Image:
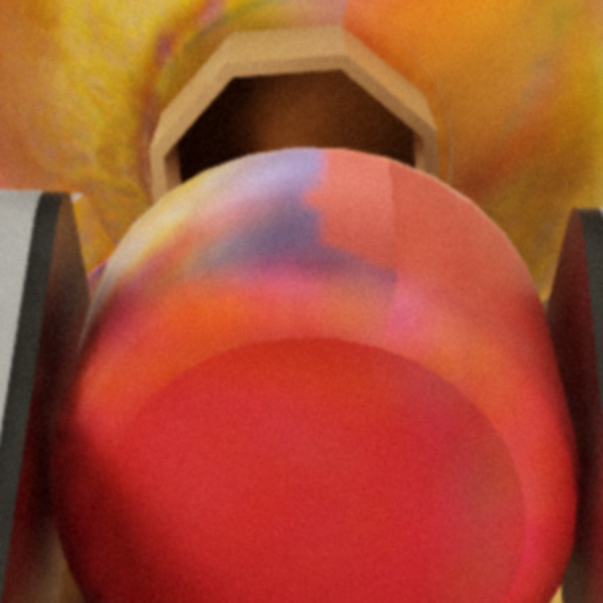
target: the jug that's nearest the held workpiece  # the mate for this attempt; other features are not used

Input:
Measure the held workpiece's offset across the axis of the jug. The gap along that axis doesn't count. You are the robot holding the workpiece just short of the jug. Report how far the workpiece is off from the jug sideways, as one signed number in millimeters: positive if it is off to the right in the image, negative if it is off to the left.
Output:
+1.5 mm
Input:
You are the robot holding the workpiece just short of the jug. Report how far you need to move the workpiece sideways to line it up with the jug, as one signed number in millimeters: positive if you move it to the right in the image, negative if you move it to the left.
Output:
-1.5 mm
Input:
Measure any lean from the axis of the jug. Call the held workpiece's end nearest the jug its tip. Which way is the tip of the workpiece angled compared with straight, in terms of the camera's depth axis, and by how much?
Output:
Toward the camera, 8.7°
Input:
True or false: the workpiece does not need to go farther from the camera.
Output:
True
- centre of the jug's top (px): [297, 200]
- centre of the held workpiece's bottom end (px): [315, 353]
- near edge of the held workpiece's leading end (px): [314, 141]
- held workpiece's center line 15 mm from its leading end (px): [313, 463]
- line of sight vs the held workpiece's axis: 30.1°
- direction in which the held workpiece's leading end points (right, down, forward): [0.07, -0.33, 0.94]
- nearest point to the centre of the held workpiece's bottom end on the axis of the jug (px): [296, 323]
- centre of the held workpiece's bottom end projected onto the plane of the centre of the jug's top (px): [312, 223]
